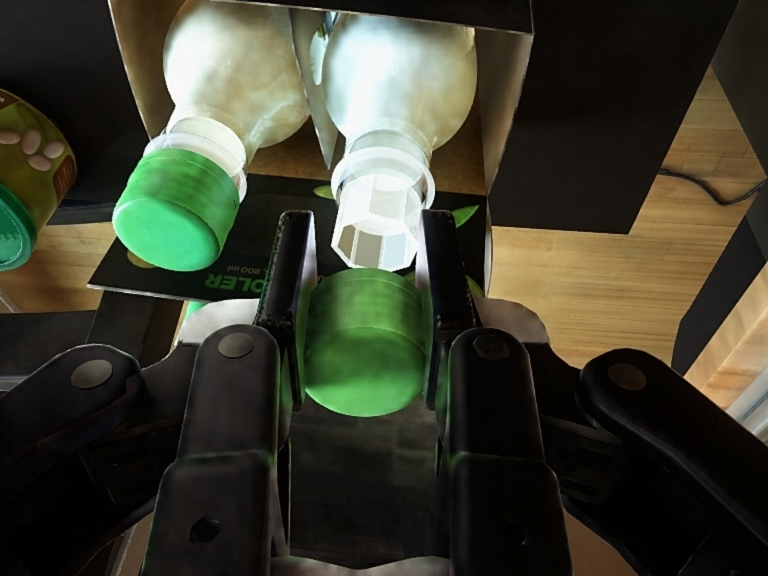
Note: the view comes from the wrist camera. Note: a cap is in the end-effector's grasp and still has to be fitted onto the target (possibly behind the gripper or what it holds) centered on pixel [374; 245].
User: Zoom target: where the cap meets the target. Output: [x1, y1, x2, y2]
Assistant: [190, 190, 450, 450]
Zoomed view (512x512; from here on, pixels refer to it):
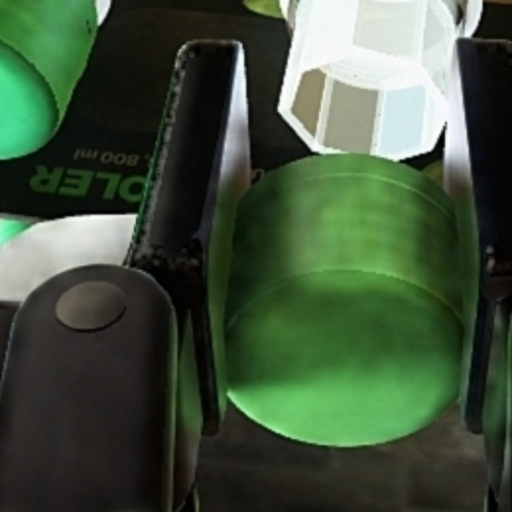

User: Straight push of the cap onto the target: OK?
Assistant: No. Swing the cap's rear end 5° left and 13° to the far side, pivoting on its leading end. Then slide it straight on.
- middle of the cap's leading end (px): [346, 247]
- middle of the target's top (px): [363, 110]
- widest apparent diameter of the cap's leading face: 241 px
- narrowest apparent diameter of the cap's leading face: 179 px
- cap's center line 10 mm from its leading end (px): [345, 314]
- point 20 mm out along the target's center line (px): [344, 246]
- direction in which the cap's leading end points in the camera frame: [-0.01, -0.63, 0.77]
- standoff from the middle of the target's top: 19.9 mm
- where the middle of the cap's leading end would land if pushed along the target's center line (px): [366, 112]
